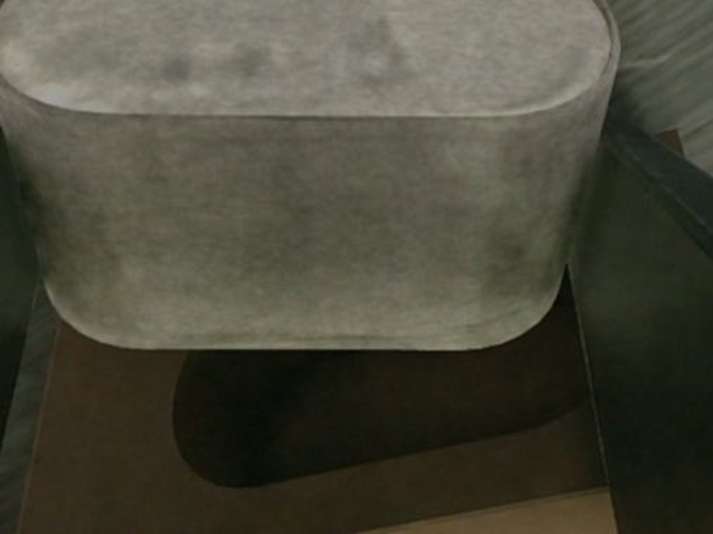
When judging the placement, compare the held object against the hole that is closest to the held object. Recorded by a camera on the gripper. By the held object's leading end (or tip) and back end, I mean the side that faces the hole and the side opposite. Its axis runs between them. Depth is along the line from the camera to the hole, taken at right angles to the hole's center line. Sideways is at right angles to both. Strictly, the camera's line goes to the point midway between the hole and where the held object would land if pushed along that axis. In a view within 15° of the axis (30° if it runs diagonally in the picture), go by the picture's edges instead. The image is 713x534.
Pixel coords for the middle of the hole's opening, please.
(381, 352)
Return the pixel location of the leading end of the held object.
(303, 254)
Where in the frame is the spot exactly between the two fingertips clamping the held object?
(304, 81)
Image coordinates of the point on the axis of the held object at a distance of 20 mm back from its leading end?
(302, 157)
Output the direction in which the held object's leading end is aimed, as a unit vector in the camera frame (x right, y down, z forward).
[-0.01, 0.74, 0.68]
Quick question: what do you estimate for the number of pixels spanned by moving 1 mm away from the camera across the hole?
5.3
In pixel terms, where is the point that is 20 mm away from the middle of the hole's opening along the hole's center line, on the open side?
(328, 286)
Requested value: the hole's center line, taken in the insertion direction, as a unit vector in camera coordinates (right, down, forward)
[0.41, 0.64, 0.65]
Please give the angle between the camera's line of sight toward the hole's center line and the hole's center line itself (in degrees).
37
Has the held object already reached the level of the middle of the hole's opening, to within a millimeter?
No
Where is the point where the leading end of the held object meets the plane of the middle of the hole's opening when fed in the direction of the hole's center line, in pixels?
(378, 346)
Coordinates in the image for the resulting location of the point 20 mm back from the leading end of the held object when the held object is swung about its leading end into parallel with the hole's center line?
(236, 171)
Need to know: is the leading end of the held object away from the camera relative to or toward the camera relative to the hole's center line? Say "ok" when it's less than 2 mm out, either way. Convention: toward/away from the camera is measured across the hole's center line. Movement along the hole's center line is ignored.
ok
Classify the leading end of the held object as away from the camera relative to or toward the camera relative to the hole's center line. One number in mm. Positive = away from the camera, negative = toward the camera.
1.2
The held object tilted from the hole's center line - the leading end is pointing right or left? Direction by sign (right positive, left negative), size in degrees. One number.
-23
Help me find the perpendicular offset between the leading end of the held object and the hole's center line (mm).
1.2
